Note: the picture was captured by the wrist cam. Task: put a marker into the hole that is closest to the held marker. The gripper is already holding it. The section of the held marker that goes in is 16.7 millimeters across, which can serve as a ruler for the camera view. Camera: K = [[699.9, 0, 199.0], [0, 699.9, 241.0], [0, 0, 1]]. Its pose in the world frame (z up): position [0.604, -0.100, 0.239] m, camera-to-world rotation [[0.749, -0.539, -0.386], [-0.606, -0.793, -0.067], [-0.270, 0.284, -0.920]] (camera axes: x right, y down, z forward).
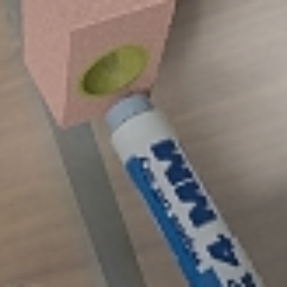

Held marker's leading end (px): (120, 97)
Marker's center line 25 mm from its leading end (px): (163, 173)
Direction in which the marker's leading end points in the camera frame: [-0.49, -0.86, 0.15]
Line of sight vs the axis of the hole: 62°
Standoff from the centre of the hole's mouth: 1.5 mm
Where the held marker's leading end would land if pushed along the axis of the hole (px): (118, 93)
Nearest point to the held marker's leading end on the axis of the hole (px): (116, 77)
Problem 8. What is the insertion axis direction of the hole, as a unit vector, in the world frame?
[0.00, 0.95, -0.32]
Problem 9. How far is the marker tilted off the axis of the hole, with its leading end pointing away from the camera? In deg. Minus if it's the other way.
-5
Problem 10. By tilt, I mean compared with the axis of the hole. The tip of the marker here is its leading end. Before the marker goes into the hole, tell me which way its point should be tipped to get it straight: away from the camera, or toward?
Away
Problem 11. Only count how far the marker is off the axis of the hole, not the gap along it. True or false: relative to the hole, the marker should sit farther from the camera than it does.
False
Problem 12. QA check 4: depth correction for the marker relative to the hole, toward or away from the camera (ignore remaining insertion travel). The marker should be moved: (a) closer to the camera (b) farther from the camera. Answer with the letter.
a
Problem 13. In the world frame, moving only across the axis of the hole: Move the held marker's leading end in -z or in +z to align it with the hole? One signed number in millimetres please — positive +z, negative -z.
+9.4
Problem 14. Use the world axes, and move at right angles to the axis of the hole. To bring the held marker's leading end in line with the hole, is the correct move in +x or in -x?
+x
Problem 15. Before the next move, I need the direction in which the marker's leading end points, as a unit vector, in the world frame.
[0.04, 0.97, -0.25]
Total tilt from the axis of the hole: 5°
